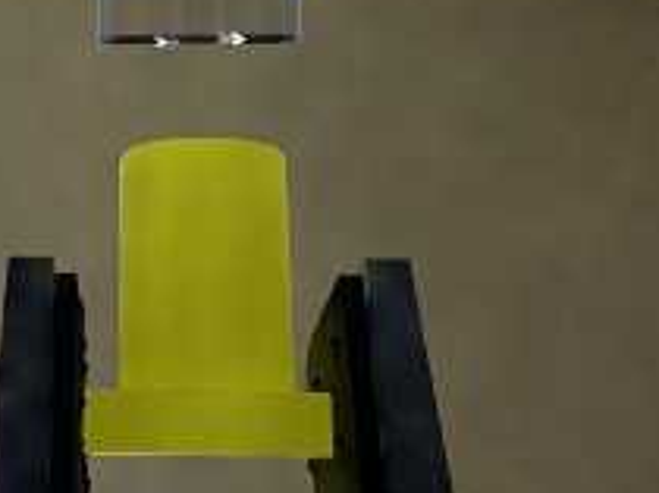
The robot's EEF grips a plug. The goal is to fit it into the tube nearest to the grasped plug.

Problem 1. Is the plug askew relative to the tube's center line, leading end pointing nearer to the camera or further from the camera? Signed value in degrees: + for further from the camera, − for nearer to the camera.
17
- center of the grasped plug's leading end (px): x=201, y=155
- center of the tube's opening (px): x=198, y=43
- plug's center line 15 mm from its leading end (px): x=204, y=308
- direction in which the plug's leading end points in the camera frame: [0.01, -0.97, 0.26]
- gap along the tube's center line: 10.9 mm
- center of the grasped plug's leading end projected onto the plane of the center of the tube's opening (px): x=201, y=44
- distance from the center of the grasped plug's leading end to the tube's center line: 5.3 mm
